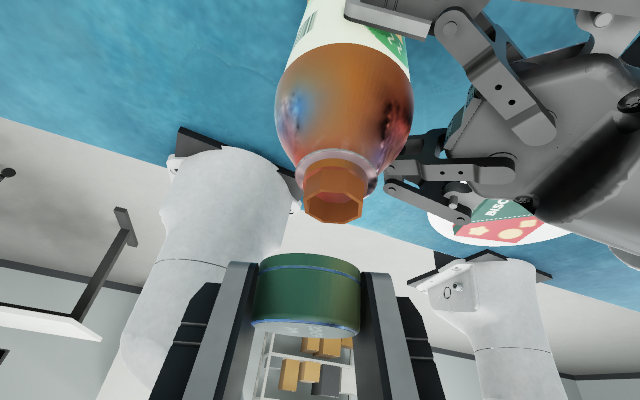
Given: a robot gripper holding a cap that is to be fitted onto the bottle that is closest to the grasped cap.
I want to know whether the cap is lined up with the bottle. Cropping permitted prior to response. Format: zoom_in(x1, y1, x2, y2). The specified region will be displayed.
zoom_in(120, 60, 460, 400)
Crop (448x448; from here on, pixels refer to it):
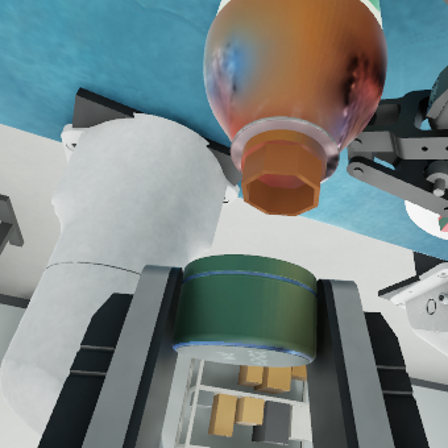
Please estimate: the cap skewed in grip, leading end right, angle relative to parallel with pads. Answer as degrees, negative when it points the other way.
+2
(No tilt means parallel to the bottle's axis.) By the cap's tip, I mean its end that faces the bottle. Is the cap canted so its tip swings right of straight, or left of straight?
Left
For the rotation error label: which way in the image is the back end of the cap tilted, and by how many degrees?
Right, 2°
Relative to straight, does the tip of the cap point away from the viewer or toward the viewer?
toward
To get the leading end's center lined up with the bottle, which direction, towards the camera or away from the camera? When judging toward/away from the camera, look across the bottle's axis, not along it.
Away
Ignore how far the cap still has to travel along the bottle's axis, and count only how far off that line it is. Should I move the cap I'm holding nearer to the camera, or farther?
I should move it farther.
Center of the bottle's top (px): (280, 195)
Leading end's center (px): (250, 278)
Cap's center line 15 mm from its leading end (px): (243, 353)
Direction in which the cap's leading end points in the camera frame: [0.08, -0.85, 0.52]
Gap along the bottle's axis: 29 mm
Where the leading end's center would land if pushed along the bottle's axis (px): (264, 171)
